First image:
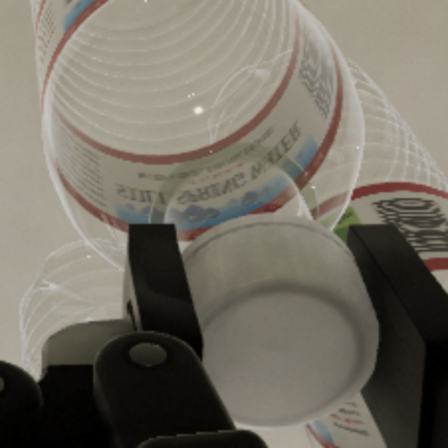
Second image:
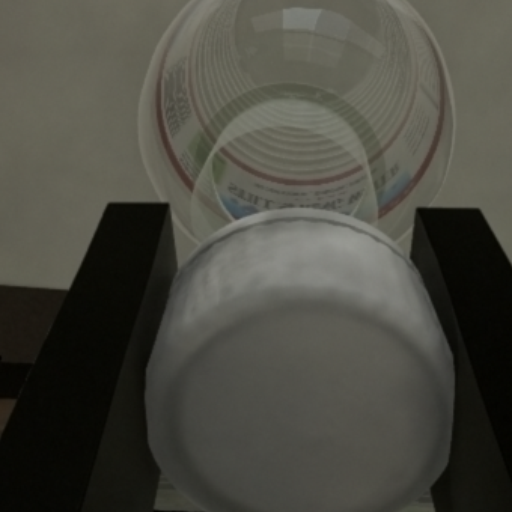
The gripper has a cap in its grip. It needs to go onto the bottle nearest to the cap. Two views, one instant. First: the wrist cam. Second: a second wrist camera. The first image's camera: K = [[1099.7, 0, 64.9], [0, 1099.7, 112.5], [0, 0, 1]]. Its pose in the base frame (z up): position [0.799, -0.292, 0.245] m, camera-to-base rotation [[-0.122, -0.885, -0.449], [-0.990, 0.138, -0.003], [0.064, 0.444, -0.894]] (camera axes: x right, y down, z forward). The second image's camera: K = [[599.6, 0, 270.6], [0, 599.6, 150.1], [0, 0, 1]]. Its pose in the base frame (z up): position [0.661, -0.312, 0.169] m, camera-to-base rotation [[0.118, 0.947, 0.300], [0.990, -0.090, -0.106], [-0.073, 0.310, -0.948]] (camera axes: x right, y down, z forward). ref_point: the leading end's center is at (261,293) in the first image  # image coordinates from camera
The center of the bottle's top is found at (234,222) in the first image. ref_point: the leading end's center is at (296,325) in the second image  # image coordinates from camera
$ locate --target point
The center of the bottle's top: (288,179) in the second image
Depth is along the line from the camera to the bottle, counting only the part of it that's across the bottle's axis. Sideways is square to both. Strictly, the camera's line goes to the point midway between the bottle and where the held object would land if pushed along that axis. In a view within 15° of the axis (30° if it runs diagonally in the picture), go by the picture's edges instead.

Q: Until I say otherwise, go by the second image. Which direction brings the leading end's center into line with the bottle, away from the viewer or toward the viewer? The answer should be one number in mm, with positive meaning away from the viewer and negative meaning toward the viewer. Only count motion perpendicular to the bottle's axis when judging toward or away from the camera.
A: -5.7
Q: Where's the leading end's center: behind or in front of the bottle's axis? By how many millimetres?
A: Behind, 5.7 mm
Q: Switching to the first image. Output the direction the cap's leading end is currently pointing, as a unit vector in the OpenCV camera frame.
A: [-0.01, -0.44, 0.90]
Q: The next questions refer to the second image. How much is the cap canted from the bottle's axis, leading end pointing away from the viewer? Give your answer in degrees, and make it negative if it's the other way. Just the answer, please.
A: 0.0
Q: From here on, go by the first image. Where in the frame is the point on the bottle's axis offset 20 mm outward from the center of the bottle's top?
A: (260,290)
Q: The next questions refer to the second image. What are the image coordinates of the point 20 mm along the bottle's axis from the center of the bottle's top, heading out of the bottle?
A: (280,238)
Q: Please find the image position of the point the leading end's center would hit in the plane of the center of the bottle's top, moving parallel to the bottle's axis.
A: (302,215)
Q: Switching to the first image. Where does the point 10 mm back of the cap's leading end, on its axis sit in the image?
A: (273,335)
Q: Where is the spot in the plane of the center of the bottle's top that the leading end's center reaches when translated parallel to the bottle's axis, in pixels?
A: (223,193)
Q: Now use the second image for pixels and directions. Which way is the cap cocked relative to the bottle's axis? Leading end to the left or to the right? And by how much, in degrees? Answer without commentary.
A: Left, 3.0°
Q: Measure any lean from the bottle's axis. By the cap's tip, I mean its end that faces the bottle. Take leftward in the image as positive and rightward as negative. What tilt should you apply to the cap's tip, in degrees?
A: -3.0°
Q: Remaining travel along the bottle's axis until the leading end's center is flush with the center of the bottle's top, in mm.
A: 29.0 mm
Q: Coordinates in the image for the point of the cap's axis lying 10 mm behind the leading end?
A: (298,388)
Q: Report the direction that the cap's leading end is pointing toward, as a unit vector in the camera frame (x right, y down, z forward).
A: [0.02, -0.31, 0.95]
